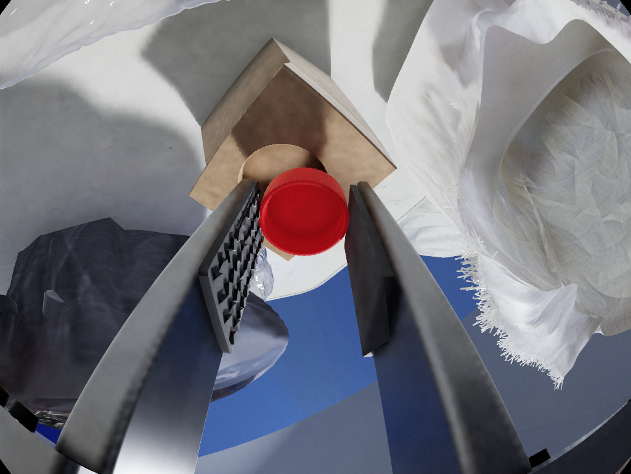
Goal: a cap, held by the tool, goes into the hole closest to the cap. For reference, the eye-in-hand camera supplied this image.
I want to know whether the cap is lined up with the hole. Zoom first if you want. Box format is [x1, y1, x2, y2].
[130, 10, 390, 270]
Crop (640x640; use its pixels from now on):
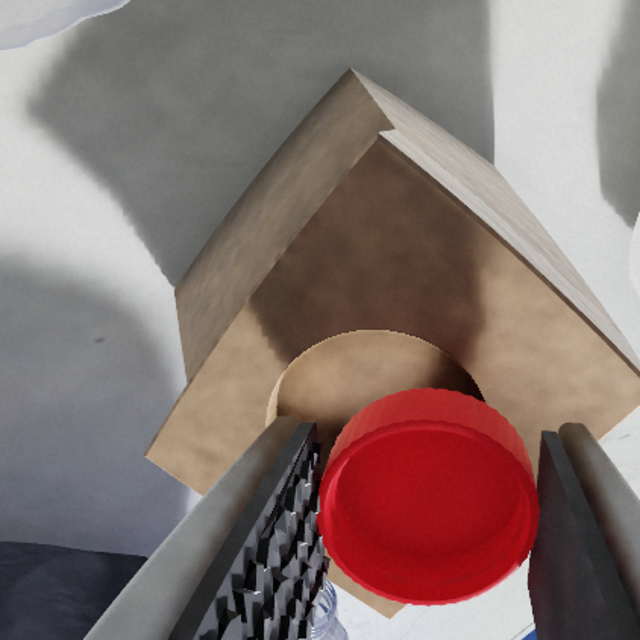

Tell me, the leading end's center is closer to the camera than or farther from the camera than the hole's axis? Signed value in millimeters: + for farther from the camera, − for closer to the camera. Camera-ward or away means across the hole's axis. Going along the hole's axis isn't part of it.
1.4

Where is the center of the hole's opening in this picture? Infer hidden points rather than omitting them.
(377,438)

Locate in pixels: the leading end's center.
(429,479)

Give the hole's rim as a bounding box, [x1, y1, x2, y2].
[266, 329, 492, 532]

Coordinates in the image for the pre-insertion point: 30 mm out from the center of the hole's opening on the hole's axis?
(347,558)

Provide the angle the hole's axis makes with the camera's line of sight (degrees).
29°

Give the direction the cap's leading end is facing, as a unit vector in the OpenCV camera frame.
[0.00, -0.61, 0.79]

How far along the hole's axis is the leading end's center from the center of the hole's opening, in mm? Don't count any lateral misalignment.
6.9 mm

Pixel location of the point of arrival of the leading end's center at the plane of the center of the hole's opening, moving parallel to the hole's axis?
(432,456)

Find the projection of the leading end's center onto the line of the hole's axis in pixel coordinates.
(371,460)
